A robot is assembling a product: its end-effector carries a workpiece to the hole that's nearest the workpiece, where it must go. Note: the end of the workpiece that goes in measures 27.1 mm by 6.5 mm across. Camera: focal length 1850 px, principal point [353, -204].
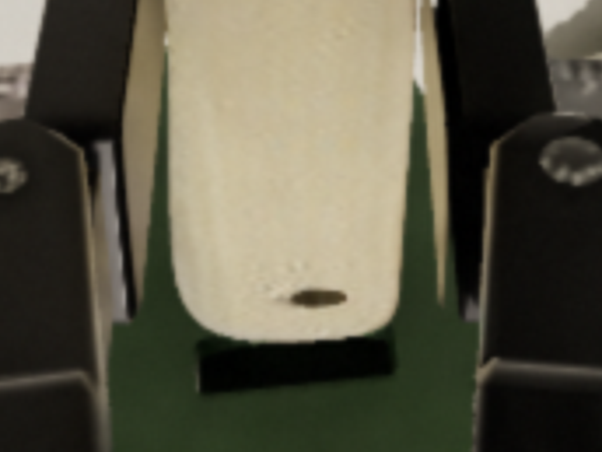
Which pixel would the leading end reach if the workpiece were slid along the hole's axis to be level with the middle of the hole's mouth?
[293, 355]

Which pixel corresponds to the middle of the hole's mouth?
[295, 353]

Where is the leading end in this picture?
[293, 321]

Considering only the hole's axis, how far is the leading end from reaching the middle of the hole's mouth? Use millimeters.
Unclear when looking along the axis: about 11 to 40 mm. A look from the side would help.

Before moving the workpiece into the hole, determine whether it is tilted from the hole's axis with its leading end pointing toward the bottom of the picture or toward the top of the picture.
down

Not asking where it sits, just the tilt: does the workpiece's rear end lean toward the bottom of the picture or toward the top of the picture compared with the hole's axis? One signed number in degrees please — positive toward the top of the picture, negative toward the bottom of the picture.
6.7

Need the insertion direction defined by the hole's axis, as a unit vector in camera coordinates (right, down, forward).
[-0.03, 0.46, 0.89]

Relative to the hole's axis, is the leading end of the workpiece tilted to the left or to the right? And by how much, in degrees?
right, 1.3°

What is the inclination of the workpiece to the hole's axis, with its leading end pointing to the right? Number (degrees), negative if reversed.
1.3

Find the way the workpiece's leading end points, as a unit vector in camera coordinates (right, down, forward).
[-0.01, 0.56, 0.83]

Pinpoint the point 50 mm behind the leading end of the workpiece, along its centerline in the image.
[285, 179]

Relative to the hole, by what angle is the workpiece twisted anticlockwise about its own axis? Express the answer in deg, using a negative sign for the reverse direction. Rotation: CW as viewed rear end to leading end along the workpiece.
-5.0

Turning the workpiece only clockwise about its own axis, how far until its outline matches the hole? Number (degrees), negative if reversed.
-5.0
